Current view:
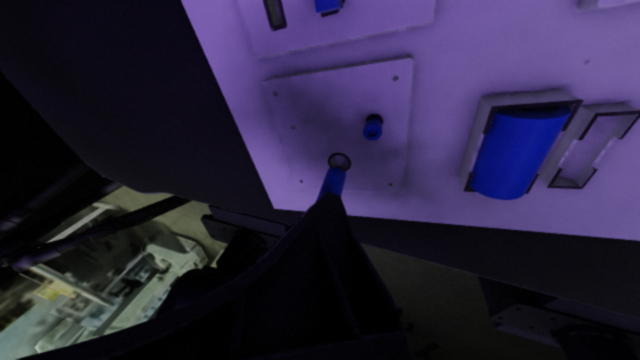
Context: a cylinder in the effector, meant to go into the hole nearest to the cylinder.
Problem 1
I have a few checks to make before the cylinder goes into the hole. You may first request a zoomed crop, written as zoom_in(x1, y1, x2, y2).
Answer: zoom_in(300, 120, 400, 220)
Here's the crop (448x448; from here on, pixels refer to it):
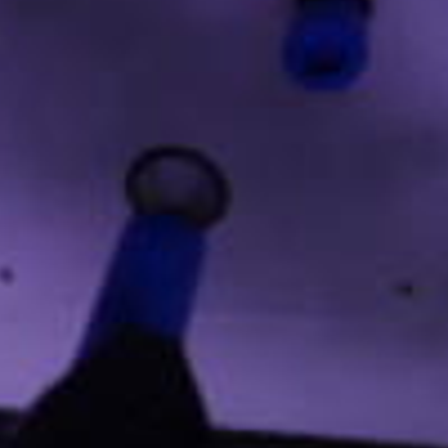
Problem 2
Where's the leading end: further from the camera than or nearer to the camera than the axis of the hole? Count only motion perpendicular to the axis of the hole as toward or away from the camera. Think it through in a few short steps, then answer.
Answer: Leading end at (163, 243), hole at (176, 192)
Gap along the axis ≈ 24.4 mm
Pushed straight in, it lands at (188, 172)
Its miss has a component of 23.2 px nearer to the camera
Scale that way ≈ 4.03 px/mm
Offset = 23.2 / 4.03 = 5.8 mm
Answer: nearer
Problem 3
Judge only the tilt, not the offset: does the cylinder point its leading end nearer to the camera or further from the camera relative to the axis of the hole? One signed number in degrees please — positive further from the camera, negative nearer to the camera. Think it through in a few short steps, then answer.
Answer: If it were straight, the cylinder would be seen about 39° from end-on
It's seen about 40° from end-on
Its rear end leans 40 - 39 = 1° further from the camera, so its leading end points nearer to the camera
Answer: -1
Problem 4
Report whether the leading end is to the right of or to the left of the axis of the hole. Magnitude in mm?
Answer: 0.9 mm right
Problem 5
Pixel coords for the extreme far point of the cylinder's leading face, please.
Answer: (152, 274)
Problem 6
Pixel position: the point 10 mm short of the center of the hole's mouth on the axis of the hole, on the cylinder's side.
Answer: (166, 220)
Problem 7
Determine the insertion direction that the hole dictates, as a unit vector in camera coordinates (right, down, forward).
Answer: [0.27, -0.61, 0.74]
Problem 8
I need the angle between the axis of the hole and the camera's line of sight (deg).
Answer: 36
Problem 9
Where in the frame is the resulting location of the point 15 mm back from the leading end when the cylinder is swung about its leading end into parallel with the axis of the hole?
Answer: (144, 296)
